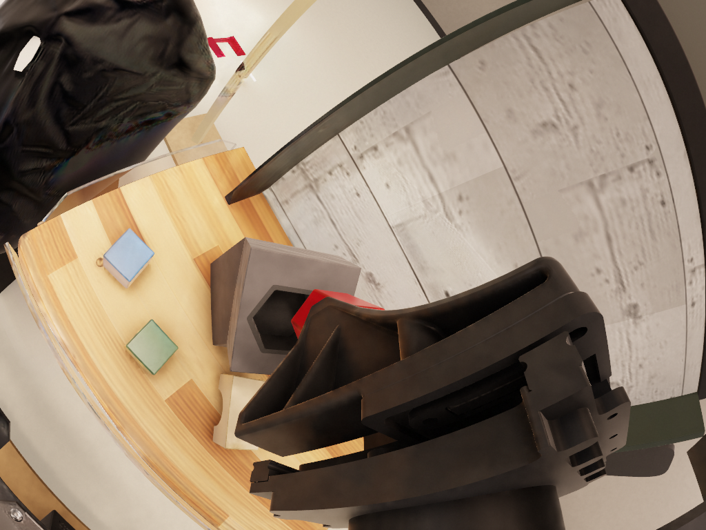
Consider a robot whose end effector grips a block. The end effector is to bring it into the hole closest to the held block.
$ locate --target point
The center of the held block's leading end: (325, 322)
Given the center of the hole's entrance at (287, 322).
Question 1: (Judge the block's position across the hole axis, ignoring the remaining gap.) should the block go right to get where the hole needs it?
no
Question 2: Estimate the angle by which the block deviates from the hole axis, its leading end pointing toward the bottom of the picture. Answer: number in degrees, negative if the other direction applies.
5.8
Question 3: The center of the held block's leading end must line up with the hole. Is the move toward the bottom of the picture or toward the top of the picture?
Down
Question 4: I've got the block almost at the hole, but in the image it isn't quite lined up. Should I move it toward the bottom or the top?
bottom
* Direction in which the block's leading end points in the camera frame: [-0.47, -0.11, 0.87]
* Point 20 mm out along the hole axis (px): (294, 335)
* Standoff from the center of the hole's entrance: 25.1 mm
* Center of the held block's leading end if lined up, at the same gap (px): (296, 338)
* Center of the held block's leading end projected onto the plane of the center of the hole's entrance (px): (312, 307)
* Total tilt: 7.5°
